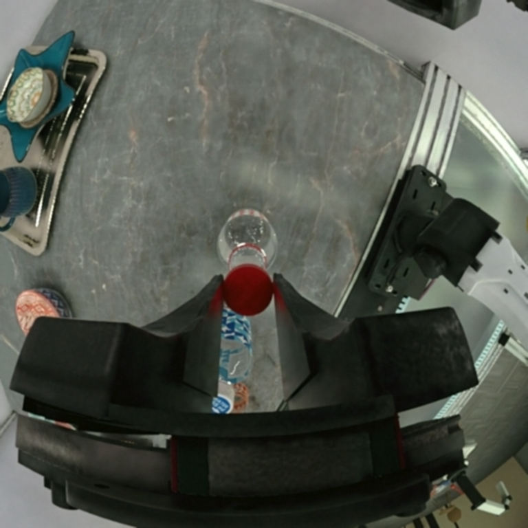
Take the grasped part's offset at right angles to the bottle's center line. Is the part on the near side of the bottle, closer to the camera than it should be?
No

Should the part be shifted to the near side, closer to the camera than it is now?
Yes

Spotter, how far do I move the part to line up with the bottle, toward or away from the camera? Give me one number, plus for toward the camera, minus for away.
+2 mm

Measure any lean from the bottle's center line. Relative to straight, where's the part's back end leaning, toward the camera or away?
It's leaning toward the camera.

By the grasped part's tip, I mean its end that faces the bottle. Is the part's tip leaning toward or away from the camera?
It's leaning away from the camera.
